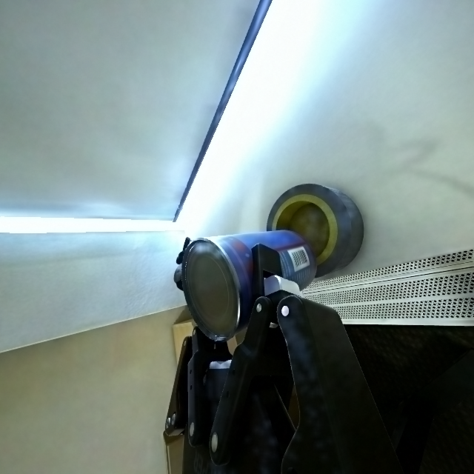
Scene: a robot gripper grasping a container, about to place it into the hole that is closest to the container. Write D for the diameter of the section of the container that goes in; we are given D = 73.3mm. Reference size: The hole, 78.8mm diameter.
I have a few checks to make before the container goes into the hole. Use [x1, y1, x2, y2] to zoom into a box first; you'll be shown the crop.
[180, 120, 390, 330]
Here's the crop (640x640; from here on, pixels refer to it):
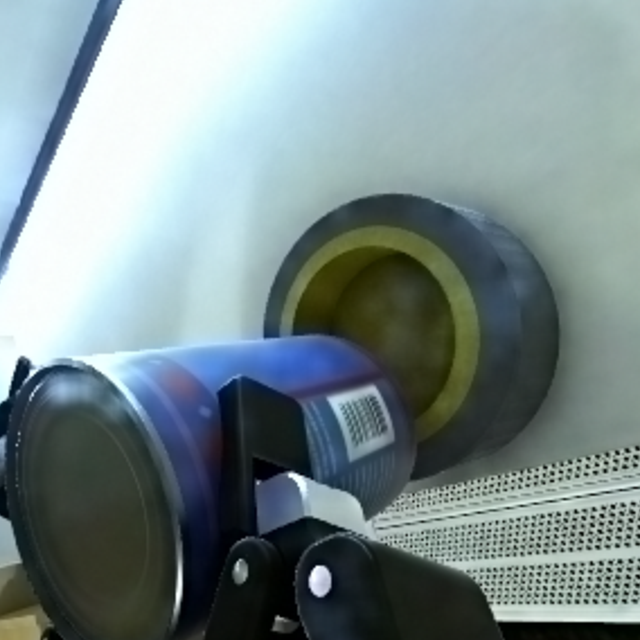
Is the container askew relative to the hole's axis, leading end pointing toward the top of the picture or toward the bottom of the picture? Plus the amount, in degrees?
Up, 3.8°
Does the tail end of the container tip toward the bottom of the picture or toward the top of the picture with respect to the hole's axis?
Down
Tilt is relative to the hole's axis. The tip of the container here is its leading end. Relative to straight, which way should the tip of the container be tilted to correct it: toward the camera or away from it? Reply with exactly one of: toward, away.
toward
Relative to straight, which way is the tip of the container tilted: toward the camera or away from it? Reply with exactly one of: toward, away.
away
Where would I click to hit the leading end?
(321, 427)
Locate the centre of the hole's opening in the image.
(361, 340)
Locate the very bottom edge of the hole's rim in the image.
(373, 432)
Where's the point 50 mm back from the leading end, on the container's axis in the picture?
(241, 454)
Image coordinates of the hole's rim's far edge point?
(292, 352)
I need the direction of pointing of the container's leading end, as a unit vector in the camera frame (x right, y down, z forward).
[0.72, -0.08, 0.69]
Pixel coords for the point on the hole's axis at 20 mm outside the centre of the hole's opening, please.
(330, 340)
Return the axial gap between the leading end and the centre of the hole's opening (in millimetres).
28 mm
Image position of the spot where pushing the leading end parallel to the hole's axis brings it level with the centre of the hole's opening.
(365, 419)
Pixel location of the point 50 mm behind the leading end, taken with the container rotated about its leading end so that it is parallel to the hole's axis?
(222, 444)
